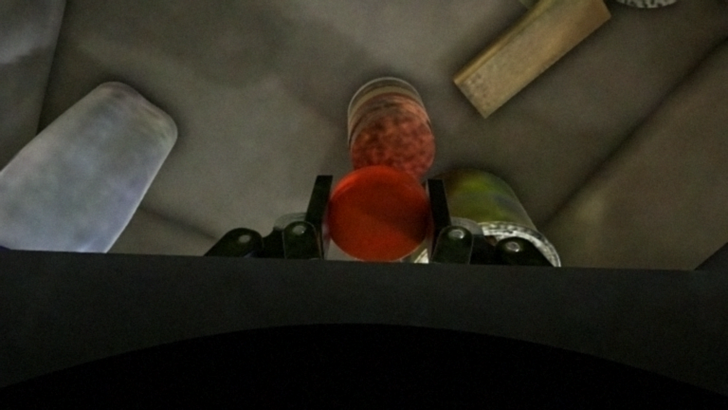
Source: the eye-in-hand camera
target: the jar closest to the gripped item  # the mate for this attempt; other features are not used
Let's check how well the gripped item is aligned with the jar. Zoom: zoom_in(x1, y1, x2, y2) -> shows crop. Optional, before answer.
zoom_in(240, 20, 470, 250)
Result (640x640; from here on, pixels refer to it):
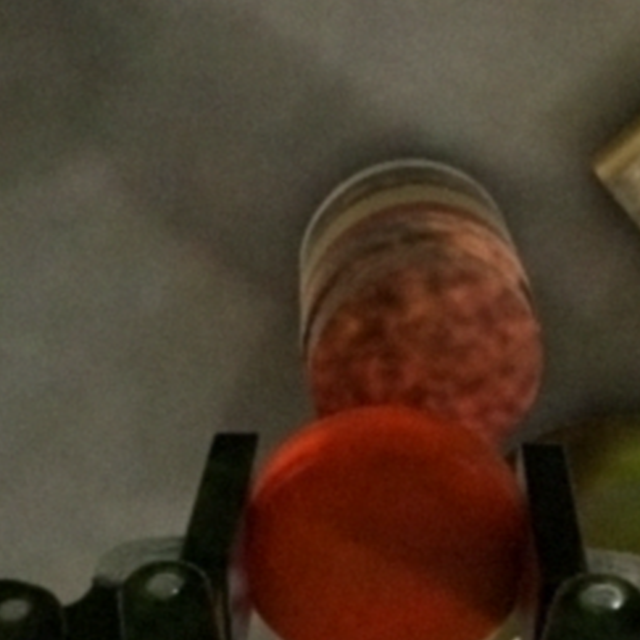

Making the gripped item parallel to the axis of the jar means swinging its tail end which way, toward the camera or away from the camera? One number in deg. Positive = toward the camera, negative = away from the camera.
-3

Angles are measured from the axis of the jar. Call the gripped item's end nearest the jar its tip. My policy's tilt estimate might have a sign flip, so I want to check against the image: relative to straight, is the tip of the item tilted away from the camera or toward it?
The tip is tilted away from the camera.

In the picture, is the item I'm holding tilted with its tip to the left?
No

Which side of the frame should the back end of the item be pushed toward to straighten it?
Right

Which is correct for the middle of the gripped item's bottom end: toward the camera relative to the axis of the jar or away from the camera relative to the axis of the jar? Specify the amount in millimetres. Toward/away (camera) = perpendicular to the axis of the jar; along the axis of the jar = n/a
away, 8.1 mm

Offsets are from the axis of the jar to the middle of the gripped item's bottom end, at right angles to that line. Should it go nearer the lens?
Yes
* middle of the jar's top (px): [426, 373]
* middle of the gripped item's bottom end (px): [386, 530]
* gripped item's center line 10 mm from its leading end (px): [383, 568]
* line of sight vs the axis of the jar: 29°
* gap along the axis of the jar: 30.5 mm
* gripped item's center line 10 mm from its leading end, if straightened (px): [393, 569]
